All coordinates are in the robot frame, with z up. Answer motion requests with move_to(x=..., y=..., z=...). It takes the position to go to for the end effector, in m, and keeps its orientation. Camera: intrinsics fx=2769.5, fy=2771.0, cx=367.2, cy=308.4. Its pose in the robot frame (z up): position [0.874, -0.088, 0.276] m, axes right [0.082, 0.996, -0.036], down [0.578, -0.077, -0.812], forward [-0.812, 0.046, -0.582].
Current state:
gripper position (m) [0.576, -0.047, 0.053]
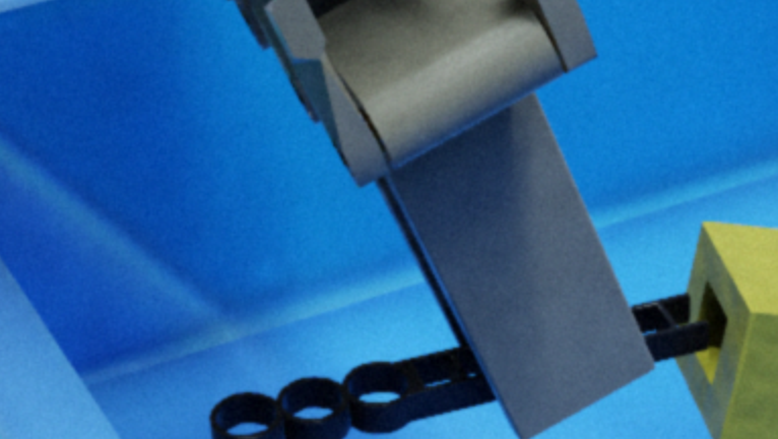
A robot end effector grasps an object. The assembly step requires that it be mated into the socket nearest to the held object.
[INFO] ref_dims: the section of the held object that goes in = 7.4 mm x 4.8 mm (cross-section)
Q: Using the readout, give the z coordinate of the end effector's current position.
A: 0.053
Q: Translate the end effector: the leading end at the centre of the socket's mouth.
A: move_to(x=0.575, y=-0.045, z=0.050)
